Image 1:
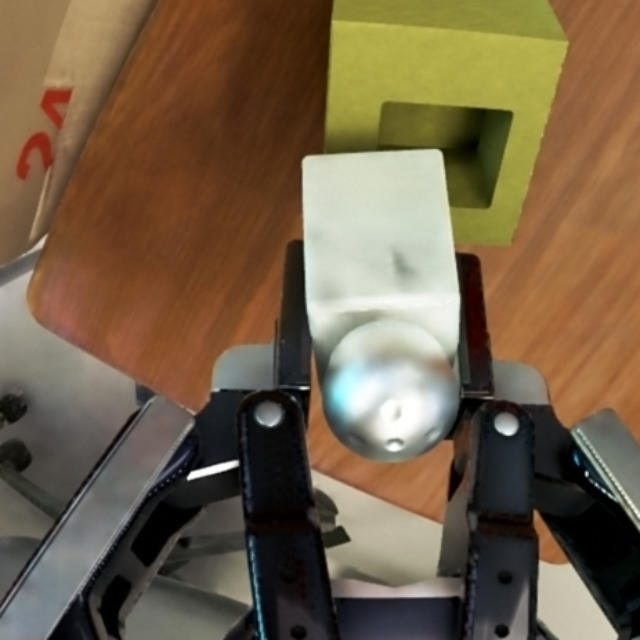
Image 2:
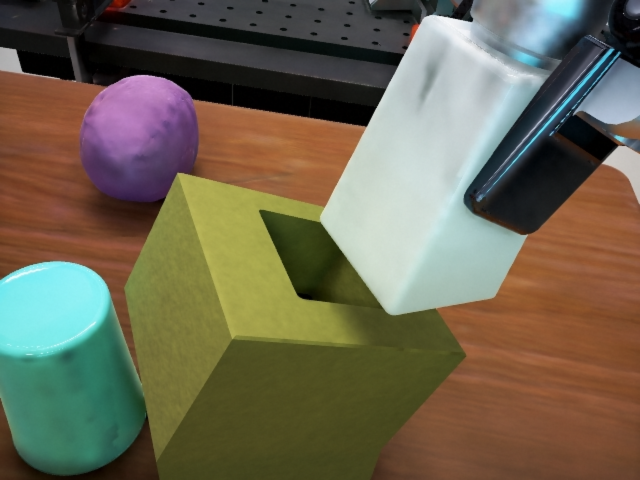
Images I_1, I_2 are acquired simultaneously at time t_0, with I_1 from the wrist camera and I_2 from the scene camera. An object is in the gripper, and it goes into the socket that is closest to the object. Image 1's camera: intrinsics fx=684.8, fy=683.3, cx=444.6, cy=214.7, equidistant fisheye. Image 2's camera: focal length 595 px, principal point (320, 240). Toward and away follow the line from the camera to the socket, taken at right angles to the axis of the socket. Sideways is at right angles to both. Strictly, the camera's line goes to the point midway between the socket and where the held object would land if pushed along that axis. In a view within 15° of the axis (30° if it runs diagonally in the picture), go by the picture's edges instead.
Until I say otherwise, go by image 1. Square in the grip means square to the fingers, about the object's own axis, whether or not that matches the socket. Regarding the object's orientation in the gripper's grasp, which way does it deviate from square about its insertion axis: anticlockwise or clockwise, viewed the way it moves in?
Anticlockwise
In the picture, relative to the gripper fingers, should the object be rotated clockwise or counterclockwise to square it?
It should be rotated clockwise.
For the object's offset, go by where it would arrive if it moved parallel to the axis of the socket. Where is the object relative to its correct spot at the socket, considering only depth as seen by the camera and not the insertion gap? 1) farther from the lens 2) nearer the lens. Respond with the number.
1
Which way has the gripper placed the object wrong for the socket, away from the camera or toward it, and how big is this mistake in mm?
Away from the camera, 2 mm.
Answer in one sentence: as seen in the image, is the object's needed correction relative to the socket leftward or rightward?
Its needed correction is rightward.
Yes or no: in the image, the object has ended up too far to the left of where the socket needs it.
Yes
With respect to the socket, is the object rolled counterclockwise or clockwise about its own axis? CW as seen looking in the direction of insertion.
Counterclockwise
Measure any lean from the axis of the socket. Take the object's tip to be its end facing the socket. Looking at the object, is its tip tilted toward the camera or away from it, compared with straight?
away
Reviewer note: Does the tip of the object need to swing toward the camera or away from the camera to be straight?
The tip needs to swing 11° toward the camera.
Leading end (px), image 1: (374, 210)
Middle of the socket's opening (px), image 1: (439, 158)
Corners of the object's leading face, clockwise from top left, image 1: (302, 154), (441, 146), (440, 260), (314, 268)
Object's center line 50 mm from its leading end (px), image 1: (384, 335)
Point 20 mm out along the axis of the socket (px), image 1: (446, 205)
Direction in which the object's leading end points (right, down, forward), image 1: [-0.12, -0.52, 0.85]
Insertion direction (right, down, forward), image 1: [-0.09, -0.67, 0.73]
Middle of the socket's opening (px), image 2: (330, 259)
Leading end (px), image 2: (405, 259)
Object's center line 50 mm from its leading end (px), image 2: (499, 80)
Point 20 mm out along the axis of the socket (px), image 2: (366, 205)
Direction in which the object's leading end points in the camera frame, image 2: [-0.31, 0.76, 0.56]
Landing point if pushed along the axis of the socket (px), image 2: (369, 307)
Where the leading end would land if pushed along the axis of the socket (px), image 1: (374, 168)
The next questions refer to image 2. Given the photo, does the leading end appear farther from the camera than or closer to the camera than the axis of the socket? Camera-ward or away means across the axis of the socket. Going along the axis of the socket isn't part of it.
Closer
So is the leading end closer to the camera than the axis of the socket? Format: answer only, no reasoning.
Yes
